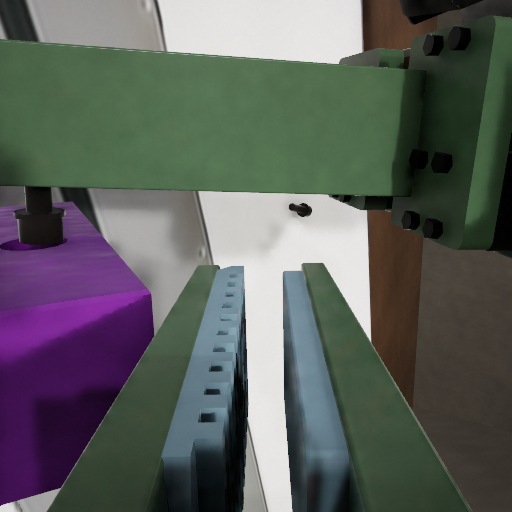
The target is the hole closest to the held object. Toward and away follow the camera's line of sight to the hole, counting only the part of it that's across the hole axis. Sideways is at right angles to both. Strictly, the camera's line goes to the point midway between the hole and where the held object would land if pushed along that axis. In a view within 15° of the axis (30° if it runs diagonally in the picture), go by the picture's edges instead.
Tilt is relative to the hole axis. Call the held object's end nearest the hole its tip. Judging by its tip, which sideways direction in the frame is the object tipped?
Left

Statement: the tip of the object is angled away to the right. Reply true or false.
false

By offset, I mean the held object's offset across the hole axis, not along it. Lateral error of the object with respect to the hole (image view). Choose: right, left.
Right

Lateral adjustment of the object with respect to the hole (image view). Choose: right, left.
Left

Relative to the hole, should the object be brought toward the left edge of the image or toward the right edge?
It should be brought toward the left edge.
